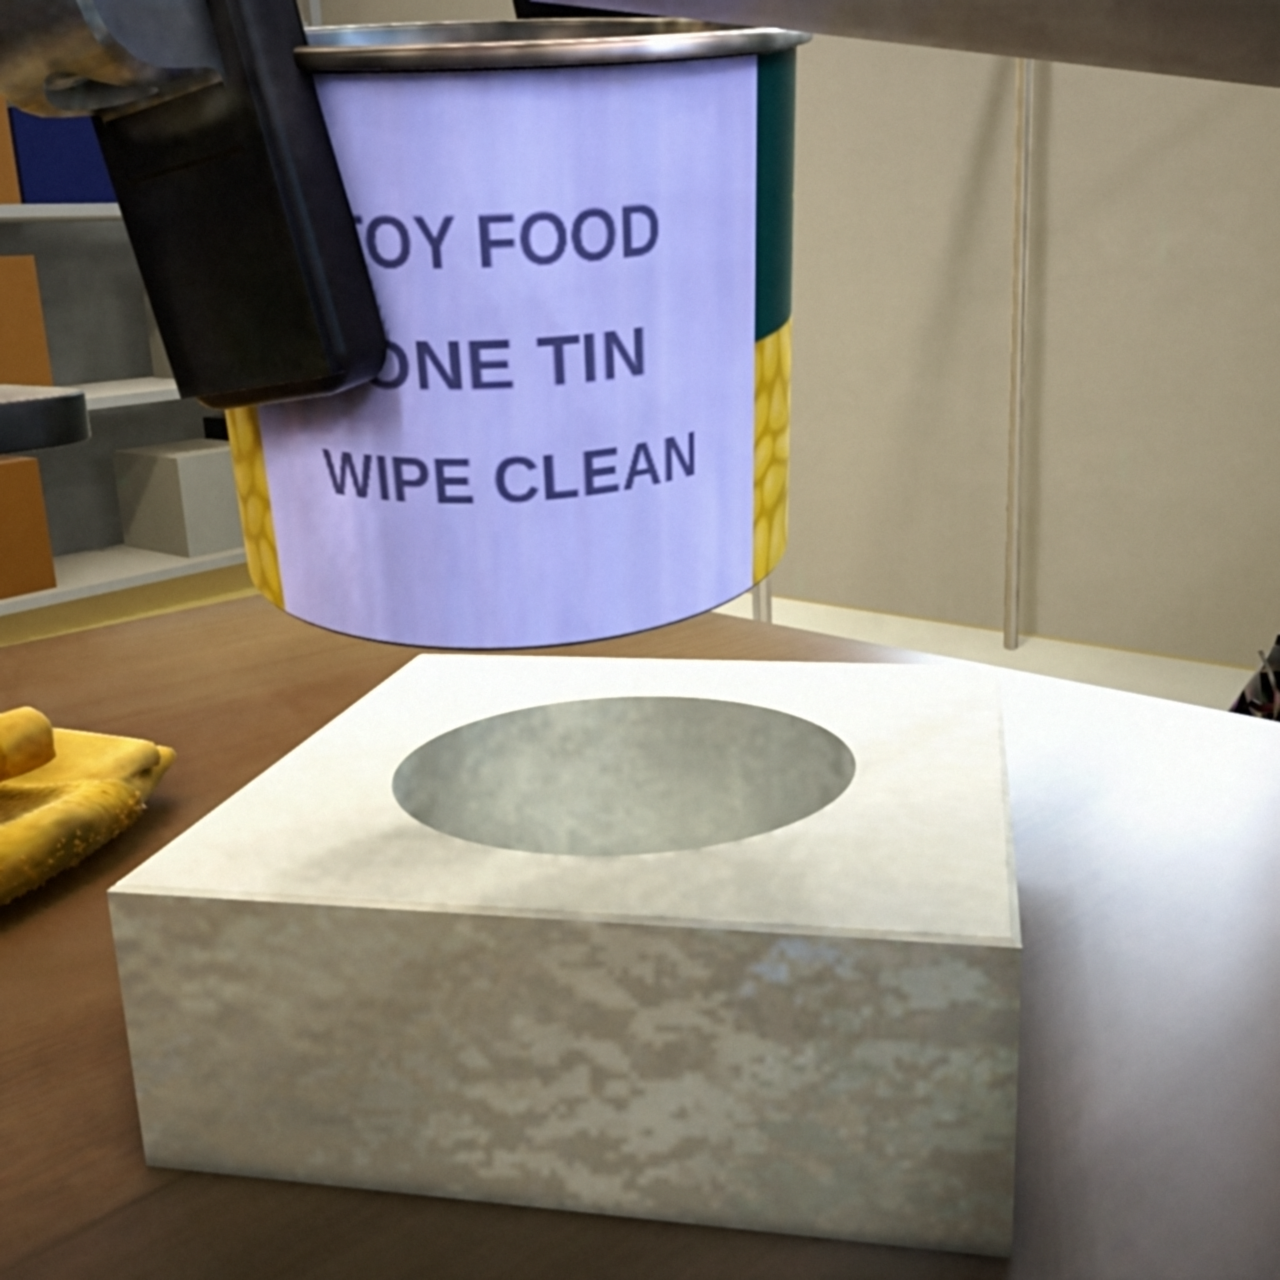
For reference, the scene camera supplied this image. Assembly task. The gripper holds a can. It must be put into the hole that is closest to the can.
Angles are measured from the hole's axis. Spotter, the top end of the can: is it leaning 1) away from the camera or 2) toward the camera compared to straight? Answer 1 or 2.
2
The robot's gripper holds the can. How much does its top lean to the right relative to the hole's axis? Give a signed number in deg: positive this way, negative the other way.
0
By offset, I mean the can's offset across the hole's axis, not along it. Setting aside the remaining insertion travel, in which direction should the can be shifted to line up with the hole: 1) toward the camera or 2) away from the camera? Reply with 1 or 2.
2
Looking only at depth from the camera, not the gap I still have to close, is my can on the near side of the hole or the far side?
It's on the near side.
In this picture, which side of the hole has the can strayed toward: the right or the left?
It has strayed toward the left.
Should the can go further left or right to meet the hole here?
right
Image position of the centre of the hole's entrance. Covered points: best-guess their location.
(623, 763)
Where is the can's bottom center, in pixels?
(521, 540)
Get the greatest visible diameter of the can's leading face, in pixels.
538 px
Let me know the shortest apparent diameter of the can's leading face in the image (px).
192 px
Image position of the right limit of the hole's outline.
(851, 750)
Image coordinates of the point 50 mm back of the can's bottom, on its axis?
(492, 92)
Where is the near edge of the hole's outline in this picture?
(636, 854)
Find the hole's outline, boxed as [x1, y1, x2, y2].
[392, 696, 854, 855]
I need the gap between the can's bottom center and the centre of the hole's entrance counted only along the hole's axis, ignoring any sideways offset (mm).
36.0 mm
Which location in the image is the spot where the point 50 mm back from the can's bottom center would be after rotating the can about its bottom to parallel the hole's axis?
(493, 93)
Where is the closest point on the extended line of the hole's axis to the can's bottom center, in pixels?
(612, 507)
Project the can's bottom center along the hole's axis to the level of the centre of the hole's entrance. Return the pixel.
(538, 822)
